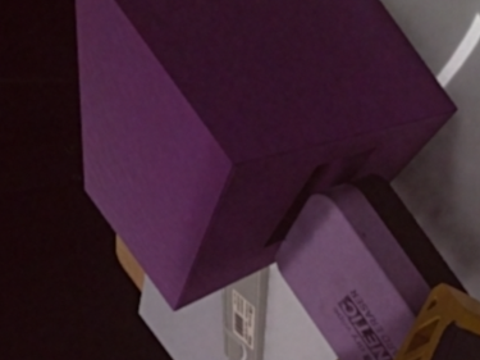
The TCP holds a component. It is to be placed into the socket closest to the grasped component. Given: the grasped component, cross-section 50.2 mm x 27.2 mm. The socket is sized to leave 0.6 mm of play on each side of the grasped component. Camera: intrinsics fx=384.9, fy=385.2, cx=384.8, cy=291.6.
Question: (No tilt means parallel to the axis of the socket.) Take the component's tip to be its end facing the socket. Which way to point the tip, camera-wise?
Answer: Toward the camera.
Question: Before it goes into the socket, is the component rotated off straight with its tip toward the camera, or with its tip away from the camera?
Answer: It's rotated with its tip away from the camera.
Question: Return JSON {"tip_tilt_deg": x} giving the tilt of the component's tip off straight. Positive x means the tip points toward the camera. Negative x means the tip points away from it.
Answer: {"tip_tilt_deg": -4}
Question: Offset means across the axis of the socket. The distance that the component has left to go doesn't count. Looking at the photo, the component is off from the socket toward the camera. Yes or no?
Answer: No
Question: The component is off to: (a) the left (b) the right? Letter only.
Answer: a
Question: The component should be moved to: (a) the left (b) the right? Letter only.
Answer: b
